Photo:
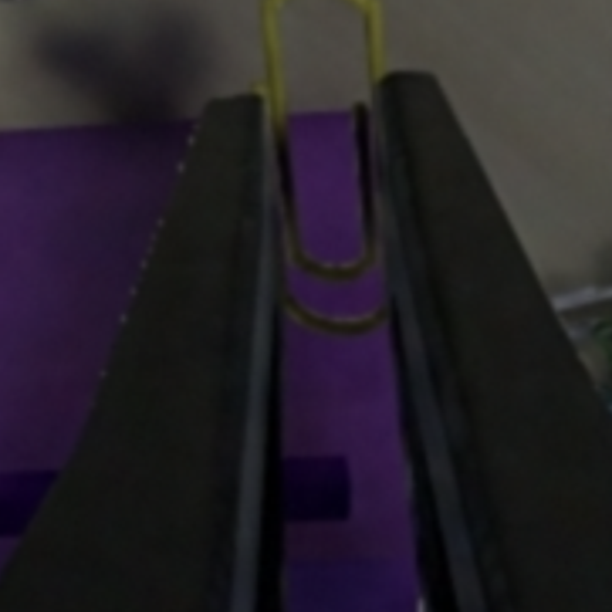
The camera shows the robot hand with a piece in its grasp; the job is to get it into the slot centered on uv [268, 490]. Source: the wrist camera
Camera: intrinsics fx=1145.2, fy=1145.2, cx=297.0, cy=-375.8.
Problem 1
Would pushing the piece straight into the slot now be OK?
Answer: Not yet. Tilt the piece's rear end 3° to the near side, pivoting on its leading end. Roll it 9° counterclockwise, as seen from its rear end. Shift the piece 8.1 mm left and 5.5 mm to the near side. Then push it straight in.

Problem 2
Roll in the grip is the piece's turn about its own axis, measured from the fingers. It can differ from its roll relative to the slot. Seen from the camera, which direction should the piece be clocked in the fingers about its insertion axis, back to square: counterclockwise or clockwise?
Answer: counterclockwise

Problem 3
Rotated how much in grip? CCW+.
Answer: -10°

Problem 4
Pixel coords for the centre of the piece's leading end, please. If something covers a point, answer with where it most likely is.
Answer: (339, 332)

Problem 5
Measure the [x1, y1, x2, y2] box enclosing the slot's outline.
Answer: [181, 454, 354, 528]

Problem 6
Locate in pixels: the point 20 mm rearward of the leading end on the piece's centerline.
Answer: (325, 172)

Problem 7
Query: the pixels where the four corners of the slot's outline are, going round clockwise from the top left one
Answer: (186, 463), (351, 454), (354, 519), (181, 528)

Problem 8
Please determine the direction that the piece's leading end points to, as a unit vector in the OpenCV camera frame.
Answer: [0.07, 0.92, 0.38]

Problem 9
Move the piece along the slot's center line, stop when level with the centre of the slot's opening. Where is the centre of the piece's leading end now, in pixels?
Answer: (346, 414)
